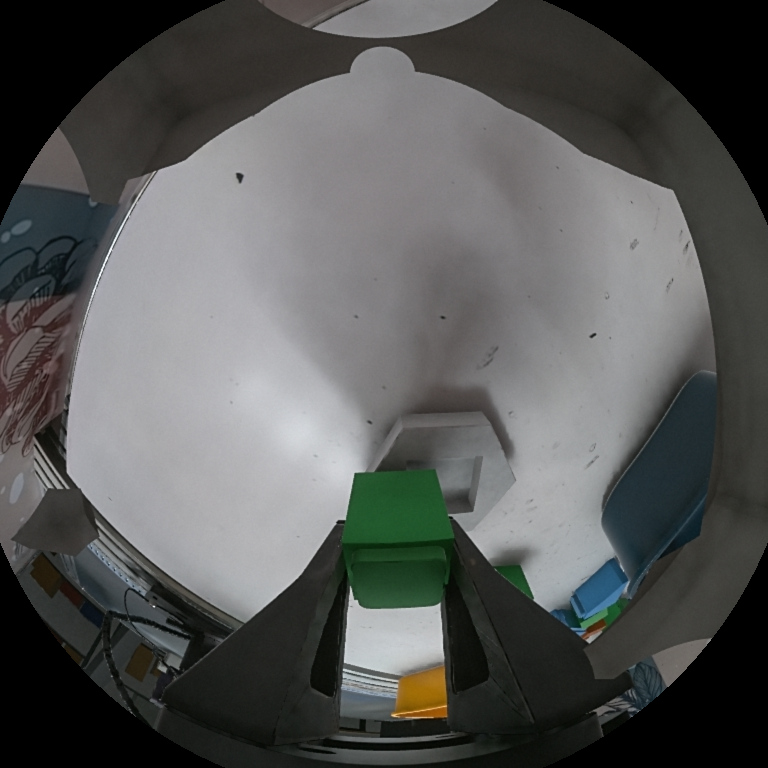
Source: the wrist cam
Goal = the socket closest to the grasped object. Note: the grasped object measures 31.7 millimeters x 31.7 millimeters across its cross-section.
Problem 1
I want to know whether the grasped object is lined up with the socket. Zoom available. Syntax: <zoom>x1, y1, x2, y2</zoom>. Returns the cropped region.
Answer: <zoom>300, 400, 590, 690</zoom>
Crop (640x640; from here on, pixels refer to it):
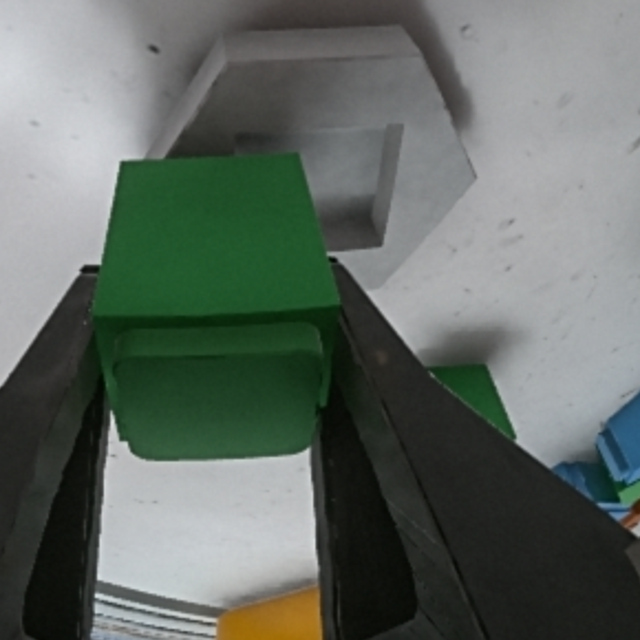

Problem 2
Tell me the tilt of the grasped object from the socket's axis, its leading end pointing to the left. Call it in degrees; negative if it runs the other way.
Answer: 0.0

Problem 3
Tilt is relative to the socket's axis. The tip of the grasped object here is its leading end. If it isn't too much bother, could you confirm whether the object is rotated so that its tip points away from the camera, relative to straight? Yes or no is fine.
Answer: Yes

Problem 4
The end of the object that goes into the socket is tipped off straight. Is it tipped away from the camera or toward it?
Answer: away

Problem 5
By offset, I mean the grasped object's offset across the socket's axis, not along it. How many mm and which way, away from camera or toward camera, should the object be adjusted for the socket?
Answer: 4.7 mm away from the camera.

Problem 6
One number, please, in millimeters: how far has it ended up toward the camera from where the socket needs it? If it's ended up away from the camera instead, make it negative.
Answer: +4.7 mm

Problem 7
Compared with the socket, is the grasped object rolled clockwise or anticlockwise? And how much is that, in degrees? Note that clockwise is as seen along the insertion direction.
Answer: anticlockwise, 1.5°

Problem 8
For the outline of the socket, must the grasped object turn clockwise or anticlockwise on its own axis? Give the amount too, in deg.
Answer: clockwise, 1.5°

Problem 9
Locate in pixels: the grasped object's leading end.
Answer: (212, 226)

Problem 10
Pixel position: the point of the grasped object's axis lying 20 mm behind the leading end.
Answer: (215, 300)

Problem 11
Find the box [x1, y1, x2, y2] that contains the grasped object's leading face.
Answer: [119, 151, 299, 287]

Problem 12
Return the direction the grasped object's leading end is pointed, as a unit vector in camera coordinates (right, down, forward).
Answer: [0.01, -0.26, 0.97]

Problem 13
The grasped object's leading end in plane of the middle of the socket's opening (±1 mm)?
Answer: no

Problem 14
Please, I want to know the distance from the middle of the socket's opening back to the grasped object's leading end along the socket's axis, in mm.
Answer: 9.1 mm

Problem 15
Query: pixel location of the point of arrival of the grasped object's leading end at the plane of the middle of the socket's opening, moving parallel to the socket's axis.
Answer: (211, 196)
